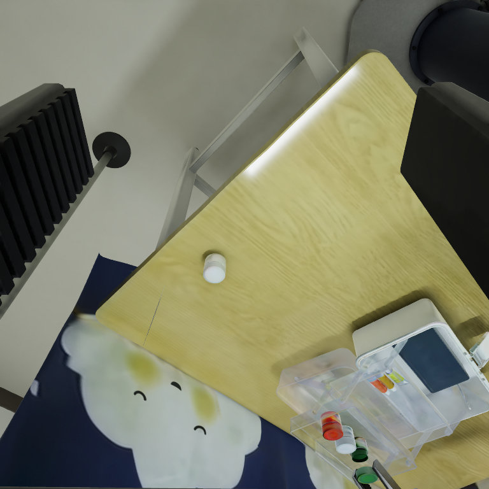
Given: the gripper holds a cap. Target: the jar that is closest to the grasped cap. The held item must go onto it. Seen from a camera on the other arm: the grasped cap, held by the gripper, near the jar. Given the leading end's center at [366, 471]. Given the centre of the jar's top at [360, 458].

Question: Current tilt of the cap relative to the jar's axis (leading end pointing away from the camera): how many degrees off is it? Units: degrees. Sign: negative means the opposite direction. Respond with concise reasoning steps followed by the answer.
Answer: If it were straight, the cap would be seen about 64° from end-on
It's seen about 63° from end-on
Its rear end leans 64 - 63 = 1° nearer to the camera, so its leading end points further from the camera
Answer: 1

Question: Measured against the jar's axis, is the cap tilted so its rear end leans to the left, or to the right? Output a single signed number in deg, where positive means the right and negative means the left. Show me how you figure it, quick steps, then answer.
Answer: Leading end at [366, 471]
10 mm back along its center line: [367, 477]
If it were straight, that would be at [367, 477]
The difference has a component of 0.0 px to the left
At about 0.63 px/mm, that's 0.0 / 0.63 = 0.0 mm
Its rear end leans asin(0.0 / 10) = 0° that way
Answer: 0

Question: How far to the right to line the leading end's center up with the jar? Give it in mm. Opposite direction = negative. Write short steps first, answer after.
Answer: Leading end at [366, 471], jar at [360, 458]
Gap along the axis ≈ 29.4 mm
Pushed straight on, it lands at [362, 454]
Its miss has a component of 2.8 px to the right
Scale that way ≈ 0.59 px/mm
Offset = 2.8 / 0.59 = 4.7 mm
Answer: -4.7
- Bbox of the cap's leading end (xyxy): [355, 466, 376, 476]
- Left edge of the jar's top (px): [351, 459]
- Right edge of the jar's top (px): [368, 457]
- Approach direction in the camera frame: [0.01, -0.57, 0.82]
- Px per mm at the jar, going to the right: 0.6
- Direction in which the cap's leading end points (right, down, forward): [0.02, -0.56, 0.83]
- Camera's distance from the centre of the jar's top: 83.0 cm
